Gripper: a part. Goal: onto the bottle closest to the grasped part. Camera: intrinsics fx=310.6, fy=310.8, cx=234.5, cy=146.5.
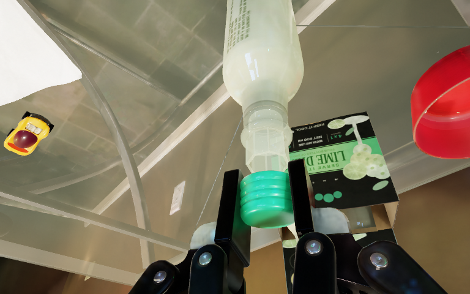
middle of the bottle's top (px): (267, 164)
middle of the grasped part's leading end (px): (268, 182)
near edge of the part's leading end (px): (267, 169)
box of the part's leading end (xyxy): [239, 169, 296, 194]
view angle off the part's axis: 64 degrees
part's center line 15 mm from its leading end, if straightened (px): (269, 212)
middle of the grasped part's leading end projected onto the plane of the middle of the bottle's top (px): (267, 170)
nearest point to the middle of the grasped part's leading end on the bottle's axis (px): (268, 177)
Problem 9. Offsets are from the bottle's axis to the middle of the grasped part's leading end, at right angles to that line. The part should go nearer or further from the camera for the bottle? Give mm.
Nearer, 4.4 mm.
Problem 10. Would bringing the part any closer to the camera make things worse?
No
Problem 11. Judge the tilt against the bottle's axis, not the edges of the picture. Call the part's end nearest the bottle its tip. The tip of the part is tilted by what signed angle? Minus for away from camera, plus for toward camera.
+7°
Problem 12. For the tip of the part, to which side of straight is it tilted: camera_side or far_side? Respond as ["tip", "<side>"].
["tip", "camera_side"]
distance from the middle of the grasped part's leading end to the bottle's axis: 4.5 mm
